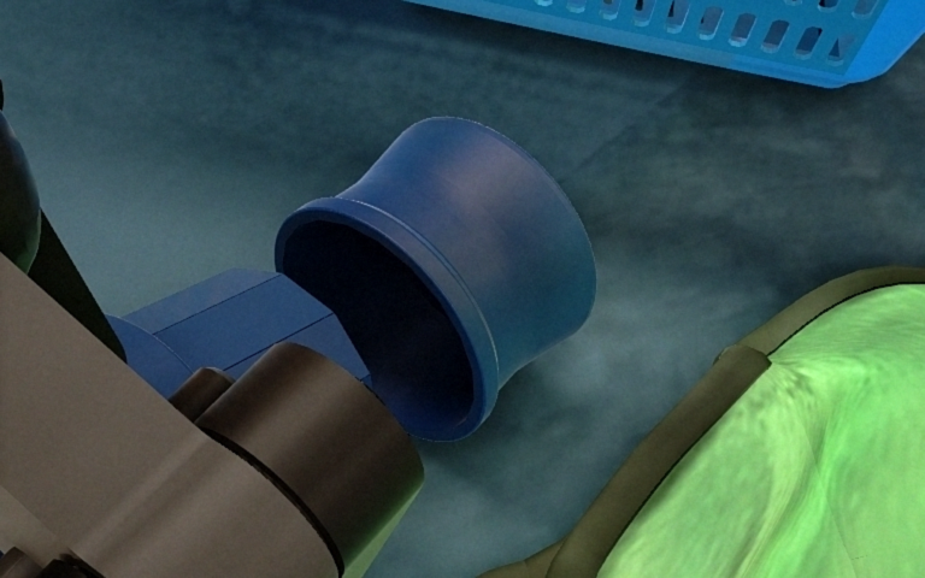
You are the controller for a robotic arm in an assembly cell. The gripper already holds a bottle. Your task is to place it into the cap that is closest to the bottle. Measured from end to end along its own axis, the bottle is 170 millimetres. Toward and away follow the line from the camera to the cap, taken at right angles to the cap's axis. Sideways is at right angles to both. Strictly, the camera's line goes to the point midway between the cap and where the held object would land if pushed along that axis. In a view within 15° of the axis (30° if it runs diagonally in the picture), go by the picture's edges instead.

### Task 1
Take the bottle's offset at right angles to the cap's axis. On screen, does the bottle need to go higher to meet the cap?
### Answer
No

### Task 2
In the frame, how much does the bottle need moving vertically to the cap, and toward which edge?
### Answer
2.8 mm, toward the bottom edge

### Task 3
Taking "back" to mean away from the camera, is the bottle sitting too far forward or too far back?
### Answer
too far back

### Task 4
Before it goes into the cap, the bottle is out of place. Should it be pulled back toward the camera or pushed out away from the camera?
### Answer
Pulled back

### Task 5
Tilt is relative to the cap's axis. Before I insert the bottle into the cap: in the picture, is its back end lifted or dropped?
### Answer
Lifted

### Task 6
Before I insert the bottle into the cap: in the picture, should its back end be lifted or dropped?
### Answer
Dropped

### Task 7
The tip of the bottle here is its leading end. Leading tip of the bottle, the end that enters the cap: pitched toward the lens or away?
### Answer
Away
